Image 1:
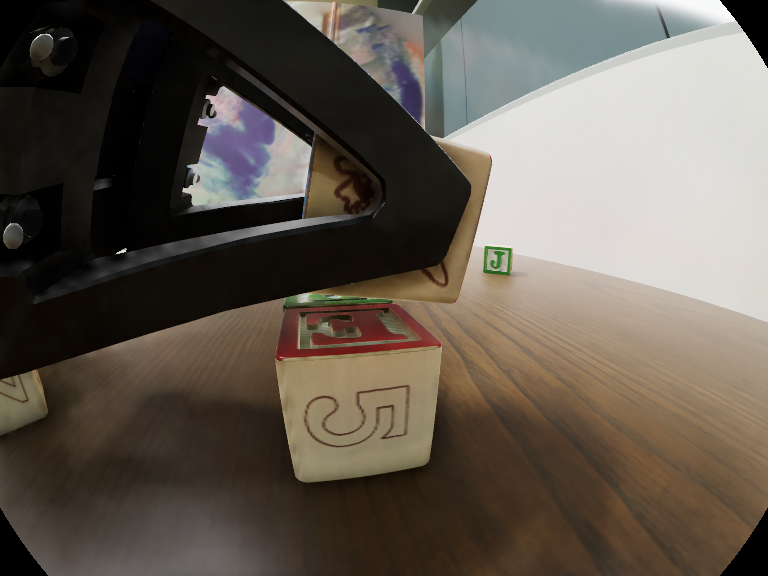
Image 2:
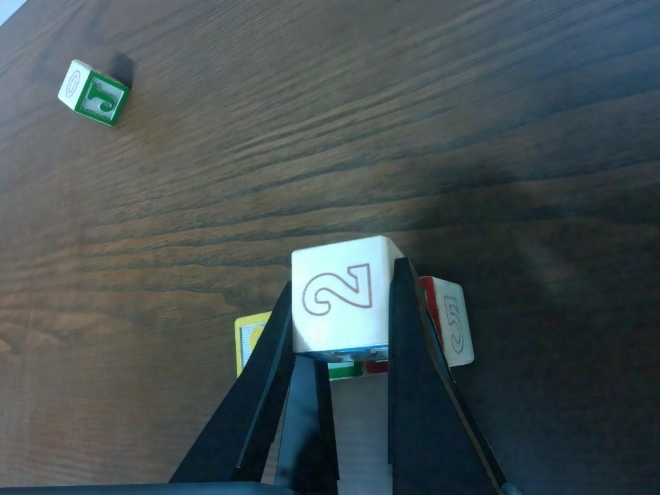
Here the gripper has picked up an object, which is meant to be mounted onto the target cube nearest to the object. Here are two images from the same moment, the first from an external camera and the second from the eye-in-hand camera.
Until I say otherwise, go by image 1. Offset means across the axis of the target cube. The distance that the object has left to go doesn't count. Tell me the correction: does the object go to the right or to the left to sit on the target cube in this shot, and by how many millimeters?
To the left, 3.5 millimeters

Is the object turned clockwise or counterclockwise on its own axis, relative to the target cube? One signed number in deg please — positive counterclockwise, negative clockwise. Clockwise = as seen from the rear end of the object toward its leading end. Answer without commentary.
-0.9

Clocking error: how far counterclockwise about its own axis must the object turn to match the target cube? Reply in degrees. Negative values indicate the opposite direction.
0.9

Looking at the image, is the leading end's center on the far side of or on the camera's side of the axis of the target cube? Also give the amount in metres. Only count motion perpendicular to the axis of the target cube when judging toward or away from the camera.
far side, 0.0051 m

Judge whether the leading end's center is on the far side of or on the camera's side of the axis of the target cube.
far side

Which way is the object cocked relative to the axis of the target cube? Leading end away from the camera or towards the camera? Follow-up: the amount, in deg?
away, 10.4°

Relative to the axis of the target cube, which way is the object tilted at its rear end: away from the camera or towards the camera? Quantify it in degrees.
towards, 10.4°

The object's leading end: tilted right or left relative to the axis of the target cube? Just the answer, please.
left

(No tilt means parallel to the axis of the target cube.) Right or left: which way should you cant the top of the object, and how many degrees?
Left, 8.6 degrees
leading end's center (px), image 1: [366, 273]
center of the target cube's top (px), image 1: [350, 324]
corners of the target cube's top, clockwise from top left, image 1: [283, 307], [398, 301], [448, 345], [271, 359]
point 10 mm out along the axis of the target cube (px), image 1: [350, 277]
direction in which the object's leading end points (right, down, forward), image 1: [-0.18, 0.91, 0.37]
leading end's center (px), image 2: [371, 313]
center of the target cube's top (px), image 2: [398, 325]
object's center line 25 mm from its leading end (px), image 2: [344, 297]
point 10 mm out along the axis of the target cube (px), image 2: [384, 325]
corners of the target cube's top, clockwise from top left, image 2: [354, 289], [433, 273], [448, 367], [364, 375]
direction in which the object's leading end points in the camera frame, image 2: [0.38, 0.31, 0.87]
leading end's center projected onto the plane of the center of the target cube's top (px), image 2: [384, 315]
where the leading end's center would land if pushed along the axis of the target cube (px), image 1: [366, 316]
